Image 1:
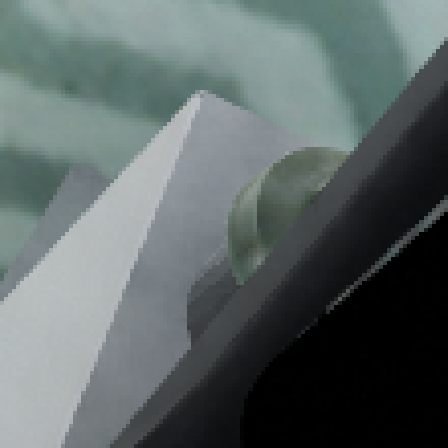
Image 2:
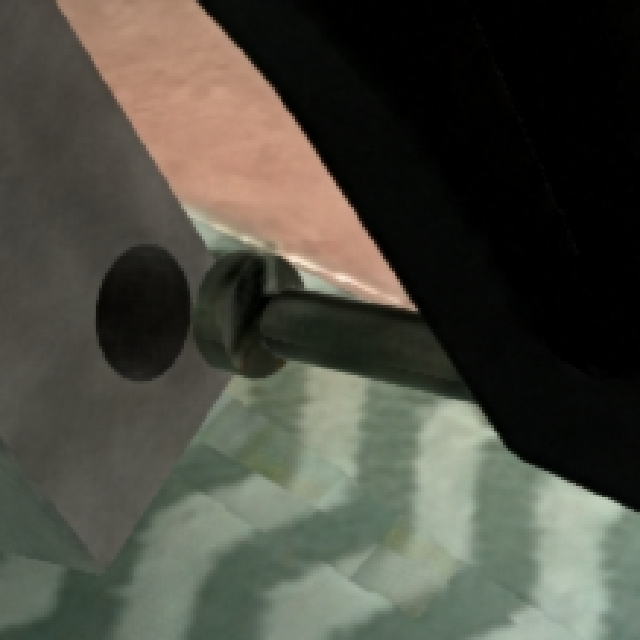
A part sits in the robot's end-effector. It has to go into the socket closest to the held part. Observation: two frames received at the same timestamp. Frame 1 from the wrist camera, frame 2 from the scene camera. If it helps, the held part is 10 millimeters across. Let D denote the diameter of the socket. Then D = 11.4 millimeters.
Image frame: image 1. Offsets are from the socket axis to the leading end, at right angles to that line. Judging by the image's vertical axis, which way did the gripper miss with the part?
Up
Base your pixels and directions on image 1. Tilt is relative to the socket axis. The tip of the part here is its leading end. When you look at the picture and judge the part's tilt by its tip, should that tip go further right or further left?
The tip should go further right.
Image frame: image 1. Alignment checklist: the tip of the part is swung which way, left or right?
left
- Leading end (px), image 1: x=299, y=252
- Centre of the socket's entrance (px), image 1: x=279, y=322
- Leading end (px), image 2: x=228, y=309
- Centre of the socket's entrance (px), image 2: x=144, y=313
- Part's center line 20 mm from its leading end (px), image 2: x=431, y=353
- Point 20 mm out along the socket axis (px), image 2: x=342, y=331
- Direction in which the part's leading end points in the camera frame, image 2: [-0.70, -0.15, 0.70]
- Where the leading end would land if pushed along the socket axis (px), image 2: x=165, y=304
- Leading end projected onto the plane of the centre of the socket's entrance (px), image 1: x=252, y=290
